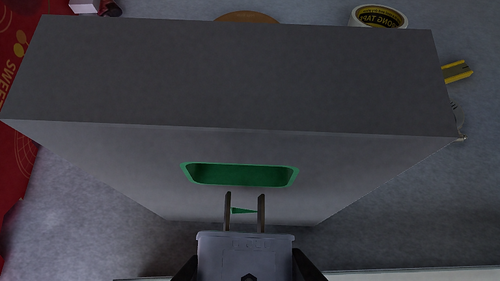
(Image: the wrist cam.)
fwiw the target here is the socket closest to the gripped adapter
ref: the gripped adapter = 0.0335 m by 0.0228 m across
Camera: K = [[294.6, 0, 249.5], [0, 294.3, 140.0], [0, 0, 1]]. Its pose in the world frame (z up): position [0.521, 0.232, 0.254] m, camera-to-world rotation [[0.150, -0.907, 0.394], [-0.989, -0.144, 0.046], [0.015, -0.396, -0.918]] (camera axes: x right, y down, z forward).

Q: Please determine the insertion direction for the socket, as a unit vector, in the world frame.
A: [0.99, 0.11, 0.00]
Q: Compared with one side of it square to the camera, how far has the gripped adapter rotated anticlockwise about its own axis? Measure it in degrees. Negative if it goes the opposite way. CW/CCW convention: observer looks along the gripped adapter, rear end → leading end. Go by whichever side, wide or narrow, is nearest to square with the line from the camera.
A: -11
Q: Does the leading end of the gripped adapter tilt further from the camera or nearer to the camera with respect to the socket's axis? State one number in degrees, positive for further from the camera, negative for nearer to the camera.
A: 0
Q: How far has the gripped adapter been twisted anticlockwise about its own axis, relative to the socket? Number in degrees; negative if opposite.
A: -11
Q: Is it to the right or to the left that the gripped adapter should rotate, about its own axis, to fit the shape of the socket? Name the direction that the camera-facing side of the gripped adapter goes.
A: left
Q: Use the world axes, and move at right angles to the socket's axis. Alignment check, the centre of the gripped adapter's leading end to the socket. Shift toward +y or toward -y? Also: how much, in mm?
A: 1.9 mm +y
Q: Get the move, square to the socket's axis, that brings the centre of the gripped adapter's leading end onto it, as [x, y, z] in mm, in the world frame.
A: [-0.2, 1.9, 9.6]
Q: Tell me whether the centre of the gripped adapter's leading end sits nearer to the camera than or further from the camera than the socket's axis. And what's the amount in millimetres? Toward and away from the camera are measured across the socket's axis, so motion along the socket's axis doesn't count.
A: 9.6 mm further
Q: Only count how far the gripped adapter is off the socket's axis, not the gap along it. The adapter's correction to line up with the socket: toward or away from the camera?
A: Toward
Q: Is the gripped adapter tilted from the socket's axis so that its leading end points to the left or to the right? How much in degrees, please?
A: 1° left
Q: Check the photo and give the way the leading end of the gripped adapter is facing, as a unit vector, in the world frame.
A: [0.99, 0.13, 0.00]
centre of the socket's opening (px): [239, 176]
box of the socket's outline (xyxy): [182, 162, 295, 187]
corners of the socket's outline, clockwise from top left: [182, 162], [295, 167], [285, 187], [195, 183]
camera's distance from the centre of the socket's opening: 10.8 cm
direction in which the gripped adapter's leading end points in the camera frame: [0.02, -0.92, 0.40]
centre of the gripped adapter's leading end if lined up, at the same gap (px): [239, 187]
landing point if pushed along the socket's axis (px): [245, 183]
